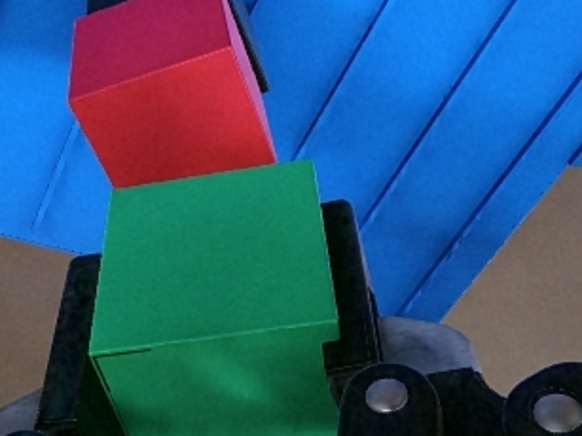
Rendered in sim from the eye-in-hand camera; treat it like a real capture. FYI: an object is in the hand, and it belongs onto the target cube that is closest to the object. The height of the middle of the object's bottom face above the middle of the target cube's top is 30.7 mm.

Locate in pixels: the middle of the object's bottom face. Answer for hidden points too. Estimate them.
(229, 245)
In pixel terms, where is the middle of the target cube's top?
(178, 140)
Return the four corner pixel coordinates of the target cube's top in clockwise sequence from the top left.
(65, 101), (232, 44), (281, 175), (131, 223)
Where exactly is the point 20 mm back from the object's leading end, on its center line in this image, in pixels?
(231, 332)
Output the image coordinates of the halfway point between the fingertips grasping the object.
(232, 268)
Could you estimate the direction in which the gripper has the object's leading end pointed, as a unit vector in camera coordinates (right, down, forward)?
[0.02, -0.60, 0.80]
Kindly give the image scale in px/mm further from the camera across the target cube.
3.8
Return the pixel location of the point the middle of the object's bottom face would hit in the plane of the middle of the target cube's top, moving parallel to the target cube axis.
(213, 145)
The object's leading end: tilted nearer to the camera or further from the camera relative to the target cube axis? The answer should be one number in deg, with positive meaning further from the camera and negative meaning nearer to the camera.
-1
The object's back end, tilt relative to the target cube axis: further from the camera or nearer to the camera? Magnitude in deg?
1 degree further
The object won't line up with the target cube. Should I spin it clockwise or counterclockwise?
Spin it 7° counterclockwise.
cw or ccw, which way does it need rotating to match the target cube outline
ccw
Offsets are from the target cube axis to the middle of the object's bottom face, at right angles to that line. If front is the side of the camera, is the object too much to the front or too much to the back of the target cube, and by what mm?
Too much to the back, 2 mm.
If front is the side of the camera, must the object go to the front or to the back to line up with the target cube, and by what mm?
To the front, 2 mm.
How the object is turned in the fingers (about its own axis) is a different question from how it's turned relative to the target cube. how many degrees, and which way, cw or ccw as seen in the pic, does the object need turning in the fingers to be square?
7° ccw
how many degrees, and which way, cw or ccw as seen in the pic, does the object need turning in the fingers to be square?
7° ccw
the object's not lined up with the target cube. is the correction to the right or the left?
to the left
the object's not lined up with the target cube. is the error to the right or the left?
to the right
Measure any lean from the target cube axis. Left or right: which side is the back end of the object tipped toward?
Left
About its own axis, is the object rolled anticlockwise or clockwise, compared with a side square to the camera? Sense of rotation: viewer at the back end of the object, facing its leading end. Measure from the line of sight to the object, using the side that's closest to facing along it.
Anticlockwise
